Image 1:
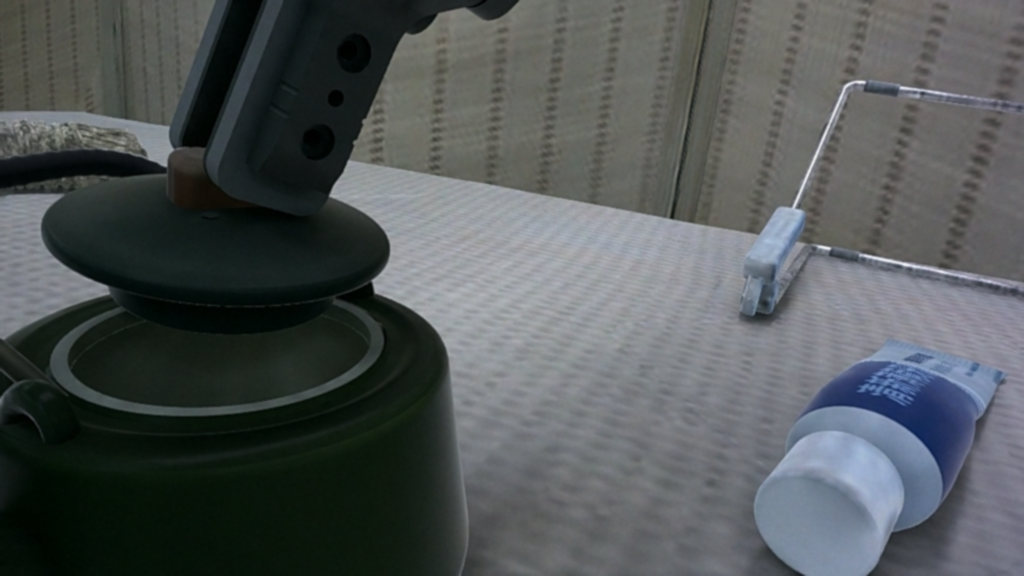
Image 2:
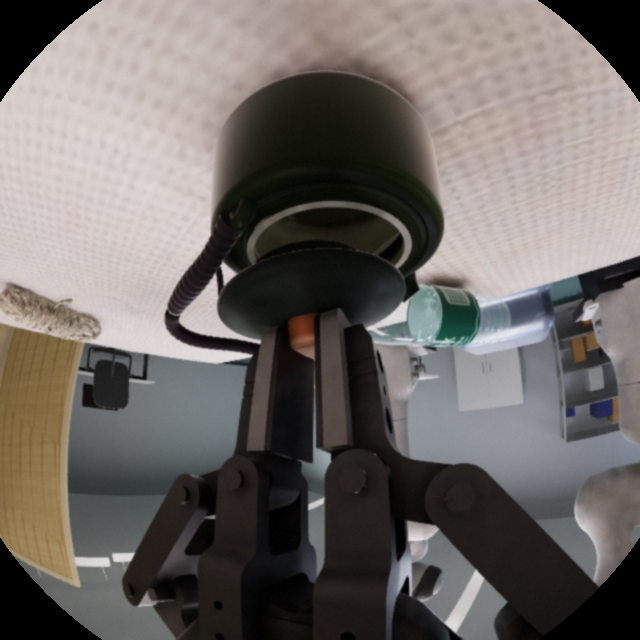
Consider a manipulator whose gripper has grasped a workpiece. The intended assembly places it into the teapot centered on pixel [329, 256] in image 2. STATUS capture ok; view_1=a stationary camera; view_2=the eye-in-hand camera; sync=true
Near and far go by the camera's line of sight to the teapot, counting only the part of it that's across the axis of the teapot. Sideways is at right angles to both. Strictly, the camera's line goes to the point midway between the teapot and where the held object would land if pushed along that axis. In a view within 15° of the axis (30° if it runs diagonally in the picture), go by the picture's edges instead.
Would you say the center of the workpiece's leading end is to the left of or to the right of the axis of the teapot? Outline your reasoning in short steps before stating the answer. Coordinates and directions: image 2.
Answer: Leading end at [308, 278], teapot at [329, 256]
Gap along the axis ≈ 8.4 mm
Pushed straight in, it lands at [308, 257]
Its miss has a component of 21.4 px to the left
Scale that way ≈ 2.79 px/mm
Offset = 21.4 / 2.79 = 7.7 mm
Answer: Left
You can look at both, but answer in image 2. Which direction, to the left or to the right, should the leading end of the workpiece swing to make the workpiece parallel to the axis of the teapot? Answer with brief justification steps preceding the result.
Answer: Leading end at [308, 278]
10 mm back along its center line: [312, 303]
If it were straight, that would be at [309, 305]
The difference has a component of 3.1 px to the right
At about 3.02 px/mm, that's 3.1 / 3.02 = 1.0 mm
Its rear end leans asin(1.0 / 10) = 6° that way, so its leading end points to the left
Answer: Right
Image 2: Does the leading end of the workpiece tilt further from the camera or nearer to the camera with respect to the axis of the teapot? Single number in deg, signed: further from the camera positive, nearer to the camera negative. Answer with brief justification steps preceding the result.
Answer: Leading end at [308, 278]
10 mm back along its center line: [312, 303]
If it were straight, that would be at [309, 305]
The difference has a component of 0.9 px nearer to the camera
At about 1.05 px/mm, that's 0.9 / 1.05 = 0.9 mm
Its rear end leans asin(0.9 / 10) = 5° that way, so its leading end points further from the camera
Answer: 5
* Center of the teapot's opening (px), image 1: [230, 338]
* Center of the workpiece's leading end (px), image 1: [228, 284]
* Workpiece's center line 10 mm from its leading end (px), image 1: [231, 238]
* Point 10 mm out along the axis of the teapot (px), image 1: [227, 290]
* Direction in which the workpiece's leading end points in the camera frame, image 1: [-0.21, 0.90, 0.38]
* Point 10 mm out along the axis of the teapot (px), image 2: [331, 281]
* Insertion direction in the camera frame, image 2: [-0.03, -0.96, 0.29]
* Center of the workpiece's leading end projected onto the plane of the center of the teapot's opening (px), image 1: [230, 323]
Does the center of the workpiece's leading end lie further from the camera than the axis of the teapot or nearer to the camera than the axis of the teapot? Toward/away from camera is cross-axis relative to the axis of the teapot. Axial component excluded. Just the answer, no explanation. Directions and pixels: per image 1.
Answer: Further
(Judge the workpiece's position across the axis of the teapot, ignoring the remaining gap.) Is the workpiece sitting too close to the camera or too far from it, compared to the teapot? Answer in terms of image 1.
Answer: Too far
